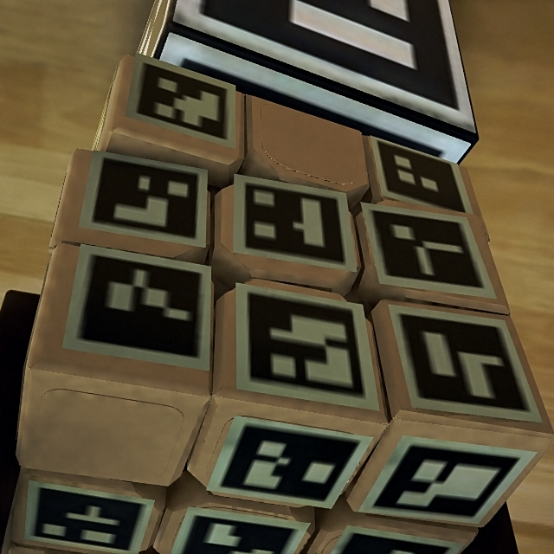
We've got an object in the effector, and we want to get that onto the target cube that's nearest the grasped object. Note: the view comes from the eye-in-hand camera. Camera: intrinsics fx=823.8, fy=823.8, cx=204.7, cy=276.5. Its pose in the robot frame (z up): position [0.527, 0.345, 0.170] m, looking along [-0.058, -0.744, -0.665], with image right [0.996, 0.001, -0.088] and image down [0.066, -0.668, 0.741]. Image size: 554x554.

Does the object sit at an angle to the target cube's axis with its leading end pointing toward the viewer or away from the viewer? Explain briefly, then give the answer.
If it were straight, the object would be seen about 45° from end-on
It's seen about 42° from end-on
Its tail end leans 45 - 42 = 3° toward the viewer, so its leading end points away from the viewer
So: Away

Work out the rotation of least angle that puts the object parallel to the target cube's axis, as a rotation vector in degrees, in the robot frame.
[4, -2, 0]

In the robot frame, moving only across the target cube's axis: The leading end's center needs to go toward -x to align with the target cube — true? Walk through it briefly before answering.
Move to the right ≈ 3.4 mm, along [1.00, -0.01, 0.00]
Move away from the viewer ≈ 3.8 mm, along [-0.01, -1.00, 0.00]
x: 3.4 × 1.0 + 3.8 × -0.01 = 3.4 mm
So: No

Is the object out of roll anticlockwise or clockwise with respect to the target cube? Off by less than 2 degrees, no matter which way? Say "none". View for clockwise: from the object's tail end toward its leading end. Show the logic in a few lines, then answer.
Across its leading end, its midline runs from [79, 190] to [390, 284]
Matched to the target cube, that would run from [80, 187] to [389, 286]
So it's rolled about 1° anticlockwise
So: none

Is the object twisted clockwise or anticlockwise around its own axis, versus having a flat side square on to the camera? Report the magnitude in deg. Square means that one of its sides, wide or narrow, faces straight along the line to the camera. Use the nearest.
19 degrees clockwise

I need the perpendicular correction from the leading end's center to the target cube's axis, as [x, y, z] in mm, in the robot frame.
[3.3, -3.9, 0.0]

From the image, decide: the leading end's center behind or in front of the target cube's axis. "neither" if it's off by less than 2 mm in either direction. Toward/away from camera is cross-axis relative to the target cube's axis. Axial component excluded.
In front

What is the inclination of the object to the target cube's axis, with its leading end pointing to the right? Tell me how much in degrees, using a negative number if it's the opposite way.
-2
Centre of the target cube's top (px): [262, 200]
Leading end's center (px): [241, 239]
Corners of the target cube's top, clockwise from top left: [165, 21], [483, 139], [332, 328], [80, 251]
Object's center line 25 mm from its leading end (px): [236, 349]
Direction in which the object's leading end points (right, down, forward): [0.06, -0.70, 0.71]
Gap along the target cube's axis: 14.2 mm
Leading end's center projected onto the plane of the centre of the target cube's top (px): [245, 184]
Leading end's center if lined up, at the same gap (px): [259, 255]
